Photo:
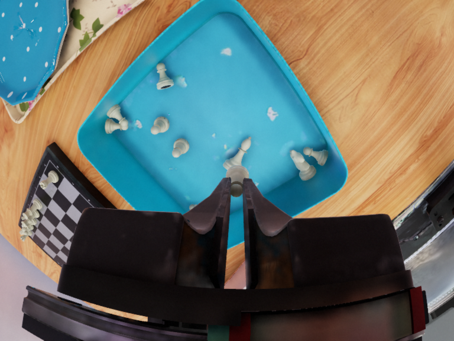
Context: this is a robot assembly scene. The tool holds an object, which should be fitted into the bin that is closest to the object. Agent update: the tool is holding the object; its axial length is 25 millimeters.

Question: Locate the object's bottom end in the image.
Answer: (237, 174)
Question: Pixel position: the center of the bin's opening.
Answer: (202, 158)
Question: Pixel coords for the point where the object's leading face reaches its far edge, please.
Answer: (234, 184)
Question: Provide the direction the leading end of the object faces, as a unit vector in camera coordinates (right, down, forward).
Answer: [0.08, -0.48, 0.87]
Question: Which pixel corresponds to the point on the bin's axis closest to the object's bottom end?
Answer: (198, 166)
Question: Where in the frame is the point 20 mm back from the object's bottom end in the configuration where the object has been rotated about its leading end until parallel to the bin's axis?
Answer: (236, 190)
